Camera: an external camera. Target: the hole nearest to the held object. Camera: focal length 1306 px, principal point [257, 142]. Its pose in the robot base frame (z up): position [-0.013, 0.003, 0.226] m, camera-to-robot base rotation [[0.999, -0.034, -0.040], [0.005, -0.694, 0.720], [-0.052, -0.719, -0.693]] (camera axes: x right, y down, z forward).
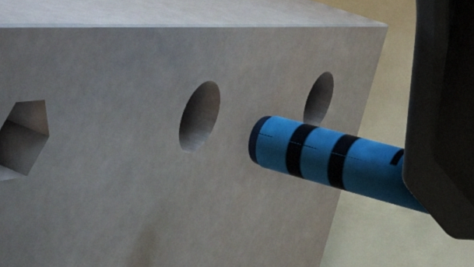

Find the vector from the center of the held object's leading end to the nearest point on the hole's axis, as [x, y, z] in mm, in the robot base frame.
[0.1, 0.1, -0.2]
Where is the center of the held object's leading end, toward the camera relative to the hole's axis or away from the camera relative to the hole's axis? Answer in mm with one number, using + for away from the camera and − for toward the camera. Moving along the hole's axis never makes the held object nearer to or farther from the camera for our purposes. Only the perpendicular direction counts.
0
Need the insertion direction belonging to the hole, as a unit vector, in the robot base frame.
[-0.86, 0.51, 0.00]
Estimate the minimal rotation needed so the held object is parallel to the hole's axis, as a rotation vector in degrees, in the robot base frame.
[4, 7, 1]
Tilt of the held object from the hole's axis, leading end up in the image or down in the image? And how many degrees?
5° down
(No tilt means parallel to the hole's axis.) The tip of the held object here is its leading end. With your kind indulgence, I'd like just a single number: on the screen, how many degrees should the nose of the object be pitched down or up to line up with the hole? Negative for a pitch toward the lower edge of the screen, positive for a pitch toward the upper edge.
+5°
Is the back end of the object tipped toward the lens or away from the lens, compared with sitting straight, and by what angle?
Toward the lens, 7°
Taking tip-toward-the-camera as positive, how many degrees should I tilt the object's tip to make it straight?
7 degrees
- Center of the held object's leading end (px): [260, 139]
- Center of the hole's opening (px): [199, 117]
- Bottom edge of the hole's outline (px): [186, 152]
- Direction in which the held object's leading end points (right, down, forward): [-0.83, -0.22, 0.51]
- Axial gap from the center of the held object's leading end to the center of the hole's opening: 11 mm
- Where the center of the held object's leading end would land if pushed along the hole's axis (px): [199, 116]
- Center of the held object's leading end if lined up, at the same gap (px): [260, 139]
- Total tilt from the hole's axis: 9°
